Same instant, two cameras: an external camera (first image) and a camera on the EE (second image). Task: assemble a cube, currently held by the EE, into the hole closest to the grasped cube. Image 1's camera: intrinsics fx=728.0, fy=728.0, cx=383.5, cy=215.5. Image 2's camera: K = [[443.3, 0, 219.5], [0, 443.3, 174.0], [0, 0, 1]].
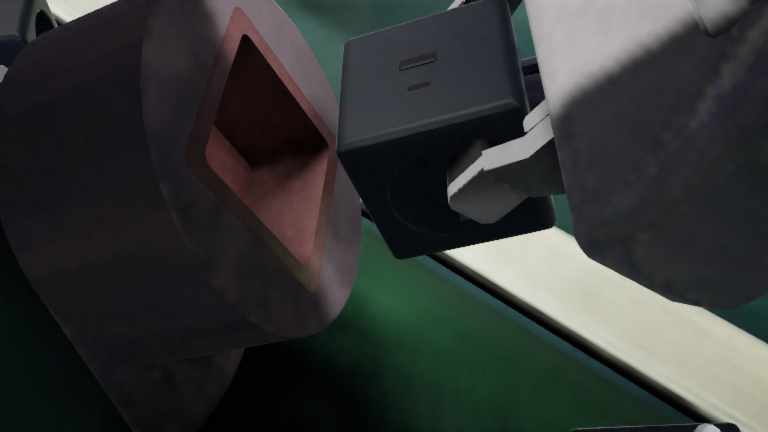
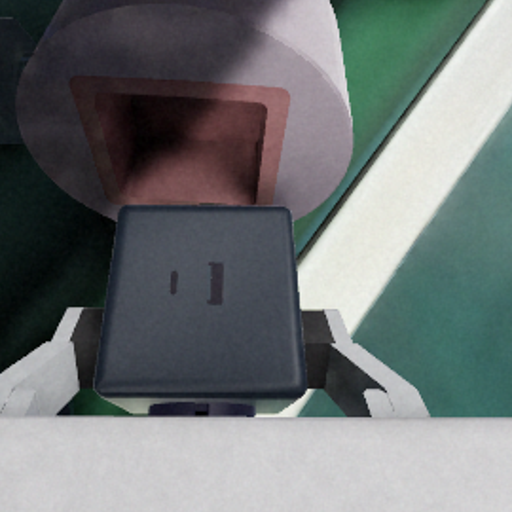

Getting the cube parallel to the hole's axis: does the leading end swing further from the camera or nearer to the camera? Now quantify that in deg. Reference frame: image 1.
further, 7.4°
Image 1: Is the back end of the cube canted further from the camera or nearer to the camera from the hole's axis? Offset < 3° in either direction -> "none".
further
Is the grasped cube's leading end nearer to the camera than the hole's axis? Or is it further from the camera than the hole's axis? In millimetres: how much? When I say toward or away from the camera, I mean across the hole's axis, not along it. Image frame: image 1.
further, 21.6 mm
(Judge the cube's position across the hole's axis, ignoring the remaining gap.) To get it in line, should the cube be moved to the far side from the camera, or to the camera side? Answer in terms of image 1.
To the camera side, 21.6 mm.
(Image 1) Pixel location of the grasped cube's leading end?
[366, 152]
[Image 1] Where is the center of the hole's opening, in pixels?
[276, 150]
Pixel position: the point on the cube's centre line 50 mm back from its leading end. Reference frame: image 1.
[509, 116]
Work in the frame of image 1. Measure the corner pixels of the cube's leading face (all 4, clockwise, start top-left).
[339, 42], [391, 151], [391, 261], [330, 154]
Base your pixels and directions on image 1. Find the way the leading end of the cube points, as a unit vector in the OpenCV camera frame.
[-0.94, 0.21, 0.26]
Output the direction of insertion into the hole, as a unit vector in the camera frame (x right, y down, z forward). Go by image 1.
[-0.90, 0.22, 0.38]
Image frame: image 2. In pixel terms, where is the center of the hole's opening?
[184, 155]
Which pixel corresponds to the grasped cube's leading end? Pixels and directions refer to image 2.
[206, 236]
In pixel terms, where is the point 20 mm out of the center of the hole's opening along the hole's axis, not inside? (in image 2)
[176, 199]
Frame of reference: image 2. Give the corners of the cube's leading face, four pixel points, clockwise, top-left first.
[122, 200], [288, 202], [271, 263], [144, 262]
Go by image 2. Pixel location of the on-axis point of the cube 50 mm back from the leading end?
[203, 380]
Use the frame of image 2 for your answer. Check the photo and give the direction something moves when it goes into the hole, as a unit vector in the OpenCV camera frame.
[0.08, -0.78, 0.63]
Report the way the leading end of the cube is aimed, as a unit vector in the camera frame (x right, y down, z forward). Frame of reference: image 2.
[0.01, -0.84, 0.54]
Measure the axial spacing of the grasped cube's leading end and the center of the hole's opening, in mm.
21.3 mm
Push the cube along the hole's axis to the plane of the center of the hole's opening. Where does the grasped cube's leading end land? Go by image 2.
[212, 191]
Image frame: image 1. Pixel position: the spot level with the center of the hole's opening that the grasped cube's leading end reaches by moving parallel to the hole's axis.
[312, 167]
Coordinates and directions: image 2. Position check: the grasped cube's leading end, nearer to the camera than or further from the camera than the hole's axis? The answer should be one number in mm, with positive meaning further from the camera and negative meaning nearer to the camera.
19.6
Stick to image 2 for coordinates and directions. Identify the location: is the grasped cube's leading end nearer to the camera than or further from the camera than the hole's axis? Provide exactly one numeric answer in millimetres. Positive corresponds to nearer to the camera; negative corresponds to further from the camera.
-19.6
